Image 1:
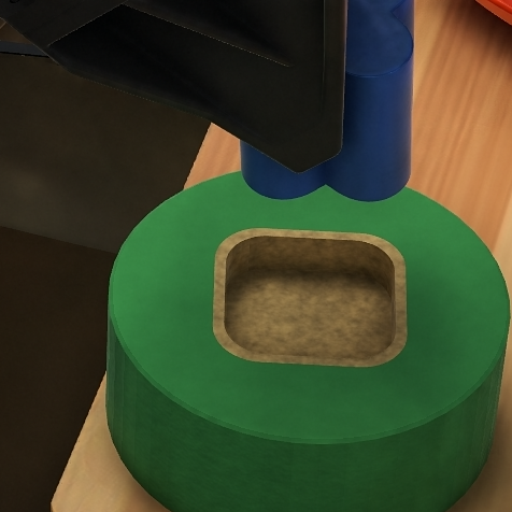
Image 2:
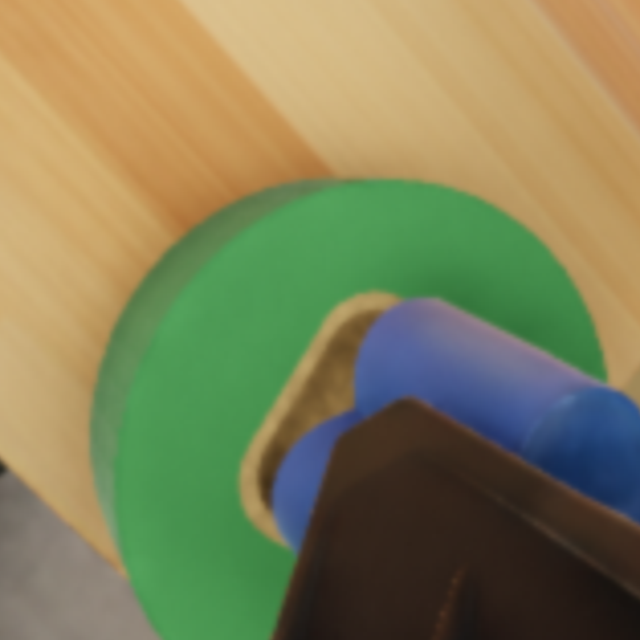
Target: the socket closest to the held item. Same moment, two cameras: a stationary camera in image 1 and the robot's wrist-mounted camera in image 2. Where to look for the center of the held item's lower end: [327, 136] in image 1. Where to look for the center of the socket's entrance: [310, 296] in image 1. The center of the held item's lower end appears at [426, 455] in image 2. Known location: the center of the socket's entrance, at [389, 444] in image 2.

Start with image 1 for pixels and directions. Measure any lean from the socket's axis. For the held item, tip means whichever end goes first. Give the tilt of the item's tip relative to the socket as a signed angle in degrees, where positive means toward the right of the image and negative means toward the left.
+4°
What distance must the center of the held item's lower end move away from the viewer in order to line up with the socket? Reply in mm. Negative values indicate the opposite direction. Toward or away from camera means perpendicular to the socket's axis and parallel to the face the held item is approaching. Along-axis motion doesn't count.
-11.5
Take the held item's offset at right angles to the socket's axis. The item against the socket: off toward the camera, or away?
away
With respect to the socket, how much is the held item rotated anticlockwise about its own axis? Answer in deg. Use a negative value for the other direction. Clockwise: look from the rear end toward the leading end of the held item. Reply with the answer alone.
-2
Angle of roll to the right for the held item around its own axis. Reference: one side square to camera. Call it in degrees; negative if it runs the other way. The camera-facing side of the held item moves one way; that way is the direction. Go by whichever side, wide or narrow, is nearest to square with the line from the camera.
-3
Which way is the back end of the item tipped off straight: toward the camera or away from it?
The back end is tipped toward the camera.
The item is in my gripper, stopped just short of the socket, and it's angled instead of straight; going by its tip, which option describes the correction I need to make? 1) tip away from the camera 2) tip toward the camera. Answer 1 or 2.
2
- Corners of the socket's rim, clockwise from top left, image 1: [227, 233], [394, 242], [396, 360], [222, 352]
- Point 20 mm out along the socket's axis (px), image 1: [315, 229]
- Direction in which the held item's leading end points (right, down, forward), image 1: [0.02, 0.63, 0.78]
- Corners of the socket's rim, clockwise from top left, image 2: [360, 288], [526, 396], [419, 601], [234, 498]
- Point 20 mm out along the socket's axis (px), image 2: [437, 474]
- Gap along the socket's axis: 36.4 mm
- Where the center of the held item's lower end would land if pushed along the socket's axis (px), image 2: [340, 403]
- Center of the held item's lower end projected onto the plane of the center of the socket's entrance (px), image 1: [317, 260]
